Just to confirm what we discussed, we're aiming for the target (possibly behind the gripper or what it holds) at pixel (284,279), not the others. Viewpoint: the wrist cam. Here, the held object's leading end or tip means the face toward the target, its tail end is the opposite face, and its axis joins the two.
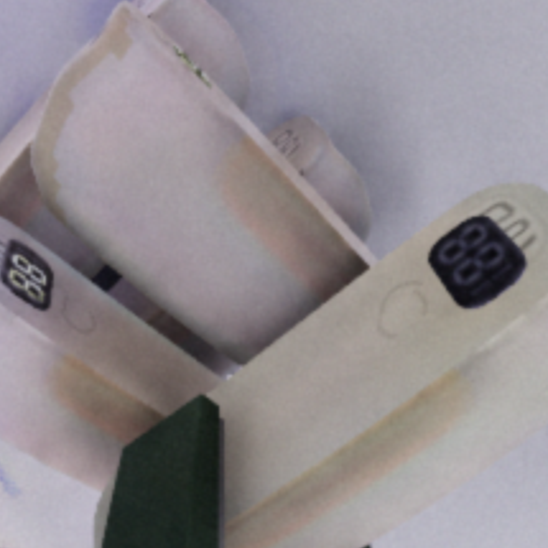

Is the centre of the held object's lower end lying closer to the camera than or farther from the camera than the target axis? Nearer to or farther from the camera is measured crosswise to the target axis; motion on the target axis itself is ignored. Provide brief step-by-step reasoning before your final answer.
Leading end at [320, 373], target at [284, 279]
Gap along the axis ≈ 7.3 mm
Pushed straight on, it lands at [310, 352]
Its miss has a component of 76.3 px farther from the camera
Scale that way ≈ 3.78 px/mm
Offset = 76.3 / 3.78 = 20.2 mm
=> farther
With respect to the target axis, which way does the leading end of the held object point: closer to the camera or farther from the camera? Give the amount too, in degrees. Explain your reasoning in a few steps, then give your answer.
Leading end at [320, 373]
30 mm back along its center line: [359, 485]
If it were straight, that would be at [368, 483]
The difference has a component of 2.0 px closer to the camera
At about 3.23 px/mm, that's 2.0 / 3.23 = 0.6 mm
Its tail end leans asin(0.6 / 30) = 1° that way, so its leading end points farther from the camera
=> 1° farther
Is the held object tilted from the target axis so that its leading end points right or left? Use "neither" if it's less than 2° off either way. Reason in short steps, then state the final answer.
Leading end at [320, 373]
30 mm back along its center line: [359, 485]
If it were straight, that would be at [368, 483]
The difference has a component of 9.4 px left
At about 5.71 px/mm, that's 9.4 / 5.71 = 1.6 mm
Its tail end leans asin(1.6 / 30) = 3° that way, so its leading end points right
=> right
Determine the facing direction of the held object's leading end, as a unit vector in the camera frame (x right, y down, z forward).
[-0.19, -0.65, 0.74]
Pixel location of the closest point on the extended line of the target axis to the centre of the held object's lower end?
[294, 300]
